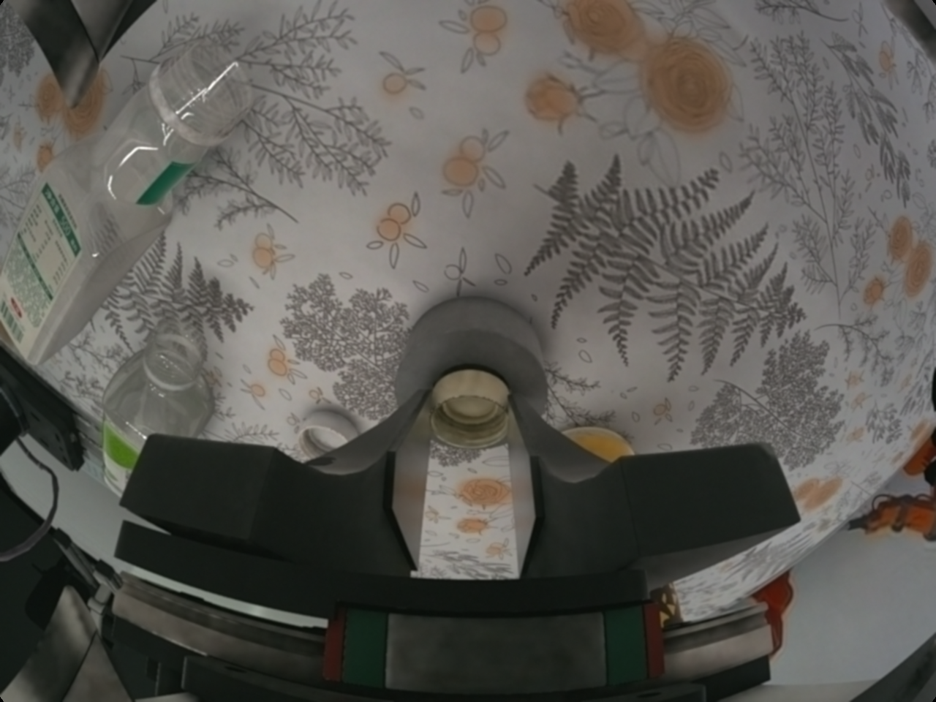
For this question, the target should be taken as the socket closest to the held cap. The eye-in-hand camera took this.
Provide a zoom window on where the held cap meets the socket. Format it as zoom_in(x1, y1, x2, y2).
zoom_in(390, 320, 540, 470)
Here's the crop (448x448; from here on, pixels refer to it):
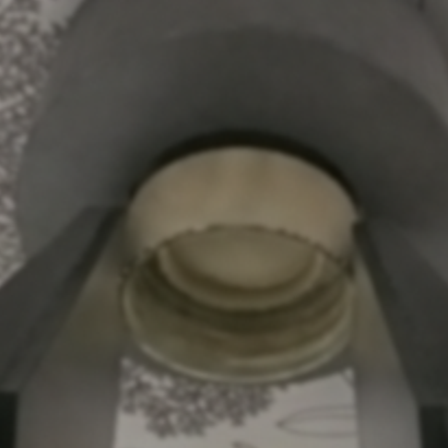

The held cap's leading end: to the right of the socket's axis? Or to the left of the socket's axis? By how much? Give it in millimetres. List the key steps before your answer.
Leading end at (242, 231), socket at (242, 229)
Gap along the axis ≈ 4.2 mm
Pushed straight in, it lands at (243, 212)
Its miss has a component of 0.2 px right
Scale that way ≈ 7.46 px/mm
Offset = 0.2 / 7.46 = 0.0 mm
Answer: 0.0 mm

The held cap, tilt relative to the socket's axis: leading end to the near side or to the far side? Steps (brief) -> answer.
Leading end at (242, 231)
10 mm back along its center line: (240, 289)
If it were straight, that would be at (239, 281)
The difference has a component of 8.7 px to the far side
At about 6.04 px/mm, that's 8.7 / 6.04 = 1.4 mm
Its tail end leans asin(1.4 / 10) = 8° that way, so its leading end points to the near side
Answer: near side

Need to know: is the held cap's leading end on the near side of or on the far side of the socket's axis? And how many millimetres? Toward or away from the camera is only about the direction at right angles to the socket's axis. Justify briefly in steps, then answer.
Leading end at (242, 231), socket at (242, 229)
Gap along the axis ≈ 4.2 mm
Pushed straight in, it lands at (243, 212)
Its miss has a component of 17.7 px to the near side
Scale that way ≈ 5.87 px/mm
Offset = 17.7 / 5.87 = 3.0 mm
Answer: near side, 3.0 mm
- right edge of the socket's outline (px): (363, 235)
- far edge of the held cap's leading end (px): (238, 305)
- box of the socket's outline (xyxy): [121, 129, 362, 318]
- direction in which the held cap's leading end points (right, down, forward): [0.03, -0.64, 0.76]
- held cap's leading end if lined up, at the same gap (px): (241, 249)
